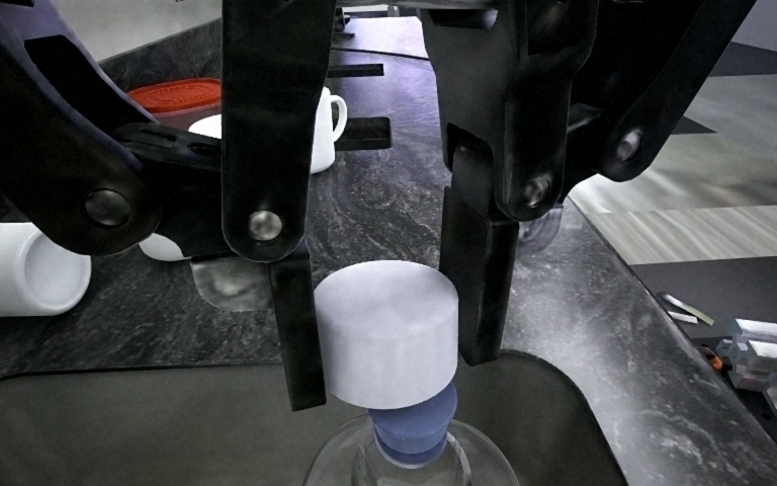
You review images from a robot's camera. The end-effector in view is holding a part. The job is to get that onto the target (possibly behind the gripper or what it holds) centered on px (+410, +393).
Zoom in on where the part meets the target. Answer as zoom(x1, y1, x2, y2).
zoom(270, 236, 520, 486)
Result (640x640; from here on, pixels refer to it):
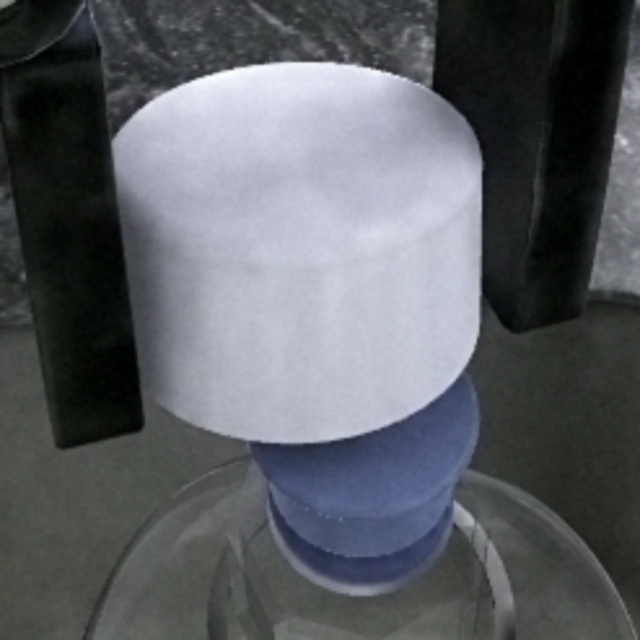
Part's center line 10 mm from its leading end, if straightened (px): (295, 230)
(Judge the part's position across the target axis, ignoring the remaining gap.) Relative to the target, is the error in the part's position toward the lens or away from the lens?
Away from the lens
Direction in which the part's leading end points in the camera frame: [0.04, 0.92, 0.39]
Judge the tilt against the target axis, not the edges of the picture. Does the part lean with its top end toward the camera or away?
away
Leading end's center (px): (299, 310)
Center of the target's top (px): (360, 403)
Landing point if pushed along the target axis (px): (301, 346)
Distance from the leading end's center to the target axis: 8 mm
